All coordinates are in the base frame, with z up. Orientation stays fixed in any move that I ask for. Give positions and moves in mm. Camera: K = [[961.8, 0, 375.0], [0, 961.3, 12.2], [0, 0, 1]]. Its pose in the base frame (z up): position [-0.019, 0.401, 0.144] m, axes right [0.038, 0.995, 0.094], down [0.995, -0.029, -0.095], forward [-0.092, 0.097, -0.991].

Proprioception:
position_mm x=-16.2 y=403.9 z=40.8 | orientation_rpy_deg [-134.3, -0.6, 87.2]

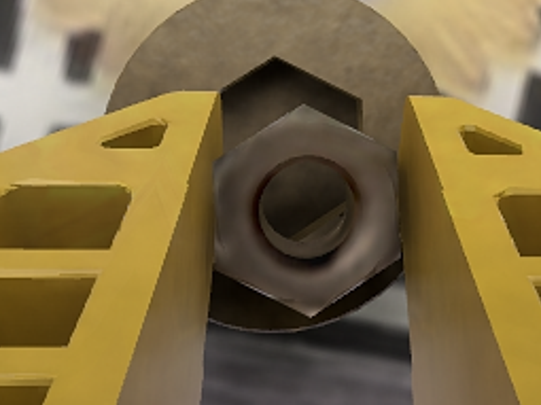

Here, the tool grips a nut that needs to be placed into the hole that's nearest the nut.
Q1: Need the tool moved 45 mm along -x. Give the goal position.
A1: x=-61.2 y=403.9 z=40.8
